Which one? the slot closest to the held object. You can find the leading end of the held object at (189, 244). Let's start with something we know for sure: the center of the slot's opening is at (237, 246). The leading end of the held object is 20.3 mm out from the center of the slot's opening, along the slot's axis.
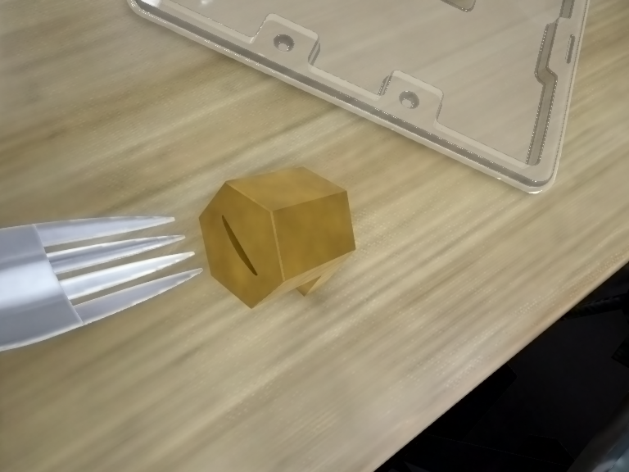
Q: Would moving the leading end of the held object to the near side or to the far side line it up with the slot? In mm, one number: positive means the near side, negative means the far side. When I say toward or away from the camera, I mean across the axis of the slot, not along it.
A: -6.1

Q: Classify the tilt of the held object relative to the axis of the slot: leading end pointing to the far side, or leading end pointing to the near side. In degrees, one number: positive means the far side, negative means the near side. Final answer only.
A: 3

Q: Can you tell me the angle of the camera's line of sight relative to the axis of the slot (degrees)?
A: 53

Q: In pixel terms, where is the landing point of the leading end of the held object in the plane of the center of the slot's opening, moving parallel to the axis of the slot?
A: (244, 228)

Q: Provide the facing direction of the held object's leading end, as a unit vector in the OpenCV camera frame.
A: [0.61, -0.19, 0.77]

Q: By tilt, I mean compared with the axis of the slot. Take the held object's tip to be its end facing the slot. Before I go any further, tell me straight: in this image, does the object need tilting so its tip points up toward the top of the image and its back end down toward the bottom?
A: Yes

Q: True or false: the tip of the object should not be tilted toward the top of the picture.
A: False

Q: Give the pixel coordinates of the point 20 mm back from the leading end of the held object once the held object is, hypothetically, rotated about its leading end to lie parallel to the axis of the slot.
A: (122, 264)

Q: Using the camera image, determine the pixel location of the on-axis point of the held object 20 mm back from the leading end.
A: (123, 260)

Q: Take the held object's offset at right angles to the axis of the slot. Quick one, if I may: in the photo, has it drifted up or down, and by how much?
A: Up, 5.1 mm

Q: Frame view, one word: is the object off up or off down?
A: up
